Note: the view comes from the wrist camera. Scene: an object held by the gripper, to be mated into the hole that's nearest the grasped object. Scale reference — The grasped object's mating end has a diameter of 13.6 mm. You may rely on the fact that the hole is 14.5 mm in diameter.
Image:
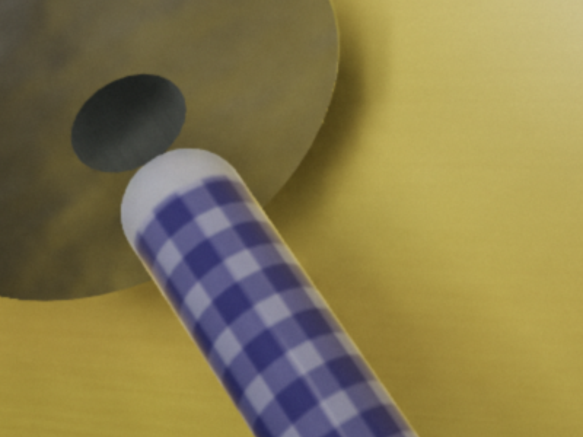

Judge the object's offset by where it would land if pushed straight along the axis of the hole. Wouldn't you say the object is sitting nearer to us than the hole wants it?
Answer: Yes
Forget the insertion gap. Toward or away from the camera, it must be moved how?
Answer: Away from the camera
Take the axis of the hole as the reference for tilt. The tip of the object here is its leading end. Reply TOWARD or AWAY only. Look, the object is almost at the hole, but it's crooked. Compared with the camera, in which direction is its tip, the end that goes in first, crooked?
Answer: TOWARD
